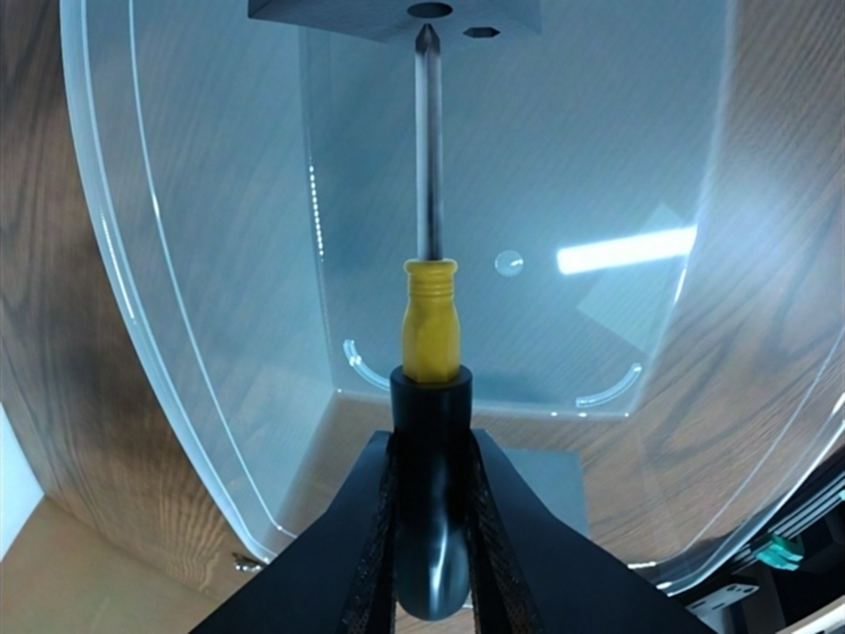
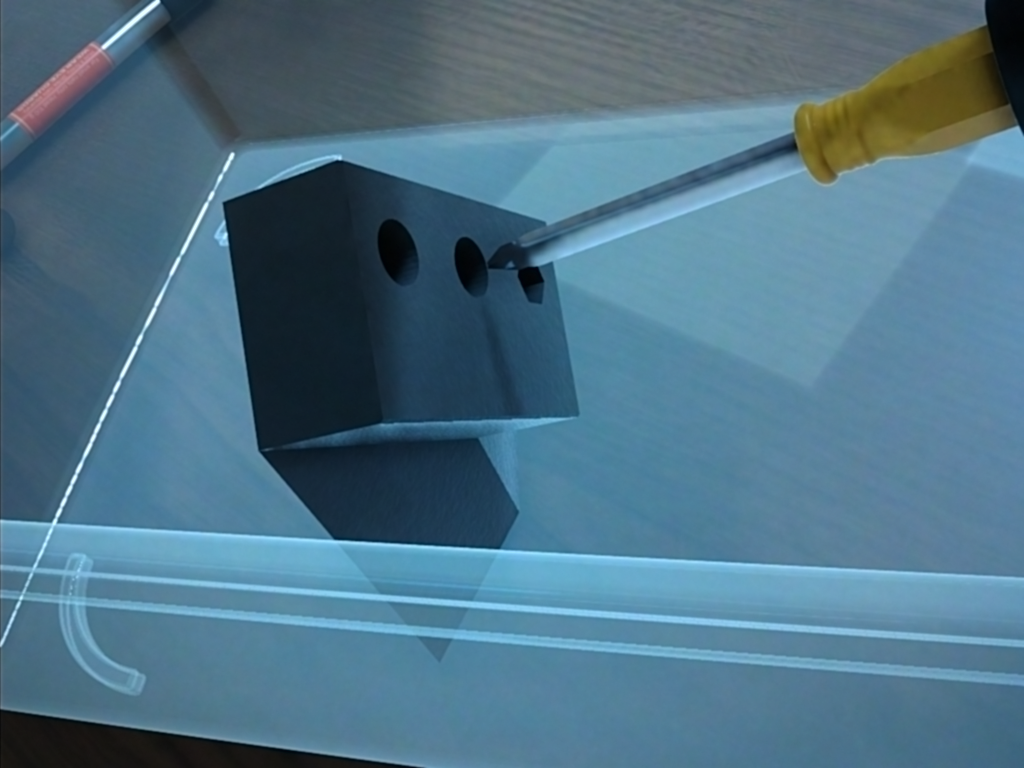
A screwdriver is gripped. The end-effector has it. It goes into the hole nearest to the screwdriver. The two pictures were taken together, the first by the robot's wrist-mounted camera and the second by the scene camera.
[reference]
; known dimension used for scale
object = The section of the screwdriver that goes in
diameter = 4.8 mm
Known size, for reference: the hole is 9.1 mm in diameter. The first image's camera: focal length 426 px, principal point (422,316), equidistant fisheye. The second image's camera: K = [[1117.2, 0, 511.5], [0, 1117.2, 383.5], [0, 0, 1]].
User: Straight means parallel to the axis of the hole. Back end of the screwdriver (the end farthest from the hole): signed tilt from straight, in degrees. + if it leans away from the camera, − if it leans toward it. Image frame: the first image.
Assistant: -5°

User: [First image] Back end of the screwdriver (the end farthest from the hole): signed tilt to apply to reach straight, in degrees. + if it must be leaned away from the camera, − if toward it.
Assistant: 5°
